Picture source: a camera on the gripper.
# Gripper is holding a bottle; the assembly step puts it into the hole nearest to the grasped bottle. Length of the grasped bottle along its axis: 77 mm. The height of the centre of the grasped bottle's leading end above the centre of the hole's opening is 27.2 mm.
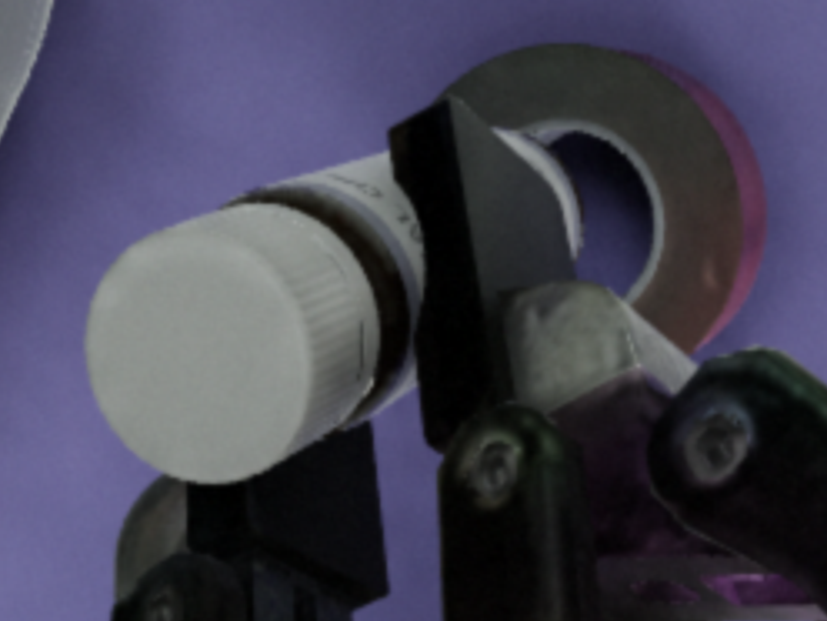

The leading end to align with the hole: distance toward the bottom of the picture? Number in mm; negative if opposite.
3.3

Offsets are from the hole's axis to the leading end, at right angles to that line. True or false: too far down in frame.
False

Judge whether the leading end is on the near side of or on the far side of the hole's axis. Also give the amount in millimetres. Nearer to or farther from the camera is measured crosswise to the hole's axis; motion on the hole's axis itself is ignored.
0.2 mm to the far side

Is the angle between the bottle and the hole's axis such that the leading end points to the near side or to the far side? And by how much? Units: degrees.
3° to the near side

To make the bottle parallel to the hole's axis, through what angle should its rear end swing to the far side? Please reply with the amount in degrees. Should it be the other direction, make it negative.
-3
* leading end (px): [498, 217]
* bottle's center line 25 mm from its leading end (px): [426, 250]
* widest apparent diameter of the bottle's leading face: 184 px
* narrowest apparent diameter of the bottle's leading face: 171 px
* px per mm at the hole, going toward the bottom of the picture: 7.0
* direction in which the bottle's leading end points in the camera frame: [0.37, -0.11, 0.92]
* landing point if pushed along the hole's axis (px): [555, 202]
